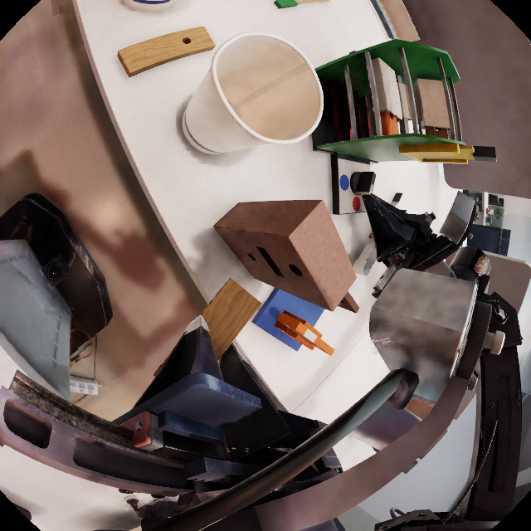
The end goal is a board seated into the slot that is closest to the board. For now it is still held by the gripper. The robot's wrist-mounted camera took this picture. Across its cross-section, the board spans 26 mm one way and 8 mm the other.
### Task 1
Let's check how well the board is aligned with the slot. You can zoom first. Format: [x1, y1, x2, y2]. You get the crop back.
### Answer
[170, 210, 320, 360]
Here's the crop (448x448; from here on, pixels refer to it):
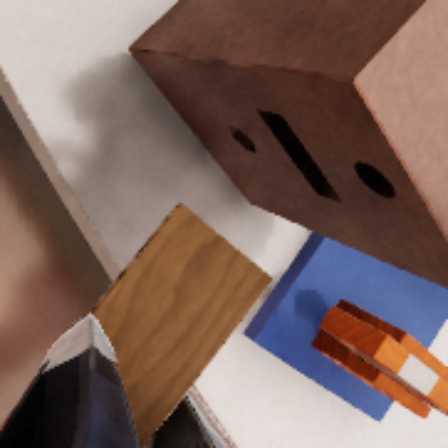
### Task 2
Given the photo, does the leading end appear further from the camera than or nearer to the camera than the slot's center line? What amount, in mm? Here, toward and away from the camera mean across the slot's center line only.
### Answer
0.5 mm further
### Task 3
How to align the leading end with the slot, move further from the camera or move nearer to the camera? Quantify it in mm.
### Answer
0.5 mm nearer
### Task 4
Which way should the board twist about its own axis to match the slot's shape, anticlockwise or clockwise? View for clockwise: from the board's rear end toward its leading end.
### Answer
clockwise
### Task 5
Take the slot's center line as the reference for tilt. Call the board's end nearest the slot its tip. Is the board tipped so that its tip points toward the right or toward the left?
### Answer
Its tip points toward the left.
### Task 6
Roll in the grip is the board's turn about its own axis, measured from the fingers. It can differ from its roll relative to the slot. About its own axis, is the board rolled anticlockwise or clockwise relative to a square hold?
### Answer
anticlockwise
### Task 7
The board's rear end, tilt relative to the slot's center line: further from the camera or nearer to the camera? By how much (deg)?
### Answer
0°
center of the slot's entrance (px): x=300, y=157
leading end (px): x=224, y=241
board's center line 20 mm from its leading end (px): x=167, y=314
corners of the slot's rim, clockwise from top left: x=255, y=108, x=281, y=115, x=343, y=203, x=316, y=193
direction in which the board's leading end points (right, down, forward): [0.59, -0.75, 0.29]
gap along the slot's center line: 25.7 mm
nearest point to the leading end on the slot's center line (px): x=224, y=240
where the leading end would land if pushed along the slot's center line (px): x=300, y=158
